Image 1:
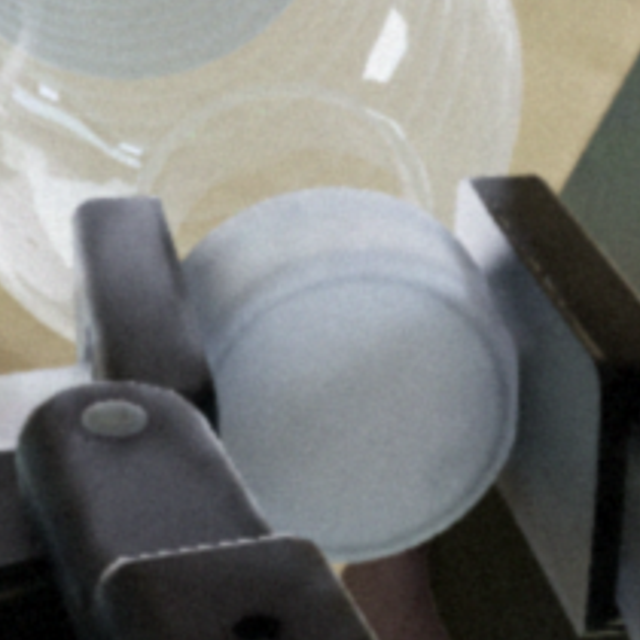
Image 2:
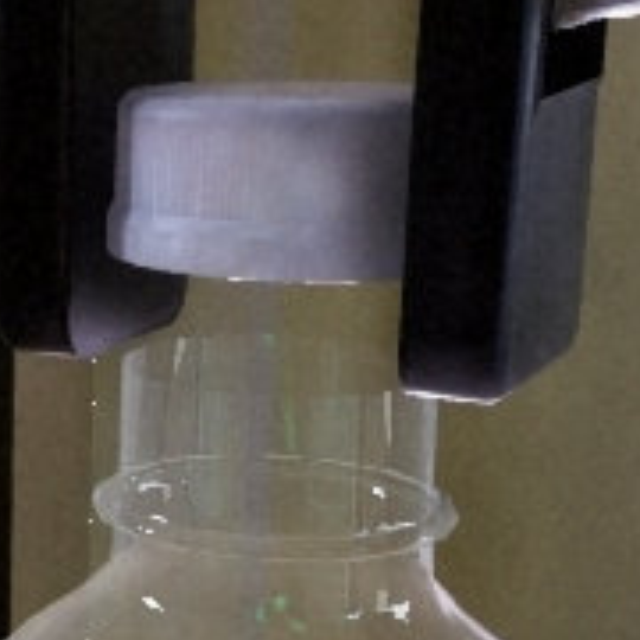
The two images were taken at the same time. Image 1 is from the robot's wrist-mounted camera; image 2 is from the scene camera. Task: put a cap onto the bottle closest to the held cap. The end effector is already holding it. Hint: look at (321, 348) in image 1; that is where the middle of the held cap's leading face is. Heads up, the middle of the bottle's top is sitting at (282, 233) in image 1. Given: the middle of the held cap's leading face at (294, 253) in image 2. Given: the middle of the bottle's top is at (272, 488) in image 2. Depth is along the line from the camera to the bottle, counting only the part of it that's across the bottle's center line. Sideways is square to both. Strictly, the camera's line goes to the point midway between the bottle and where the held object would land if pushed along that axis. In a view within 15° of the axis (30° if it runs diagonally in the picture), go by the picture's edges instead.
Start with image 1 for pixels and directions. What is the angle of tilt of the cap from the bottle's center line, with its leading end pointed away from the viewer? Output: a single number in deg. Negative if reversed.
0
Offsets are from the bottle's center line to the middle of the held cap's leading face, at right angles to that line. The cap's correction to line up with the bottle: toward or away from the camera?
Toward
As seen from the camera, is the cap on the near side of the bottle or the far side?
far
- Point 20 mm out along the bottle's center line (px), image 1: (325, 333)
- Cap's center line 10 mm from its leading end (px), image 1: (345, 406)
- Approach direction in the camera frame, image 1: [-0.10, -0.37, 0.92]
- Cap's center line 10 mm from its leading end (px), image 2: (300, 119)
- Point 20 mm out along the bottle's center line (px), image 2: (285, 229)
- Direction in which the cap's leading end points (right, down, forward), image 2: [0.01, 0.97, 0.25]
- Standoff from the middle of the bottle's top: 18 mm
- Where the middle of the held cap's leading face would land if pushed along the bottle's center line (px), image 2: (283, 482)
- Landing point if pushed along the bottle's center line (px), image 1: (283, 257)
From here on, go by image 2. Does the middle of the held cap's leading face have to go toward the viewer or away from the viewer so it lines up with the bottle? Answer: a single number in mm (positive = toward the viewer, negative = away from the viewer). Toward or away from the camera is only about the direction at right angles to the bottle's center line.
2
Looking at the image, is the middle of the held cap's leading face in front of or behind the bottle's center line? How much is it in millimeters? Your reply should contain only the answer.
Behind, 2 mm
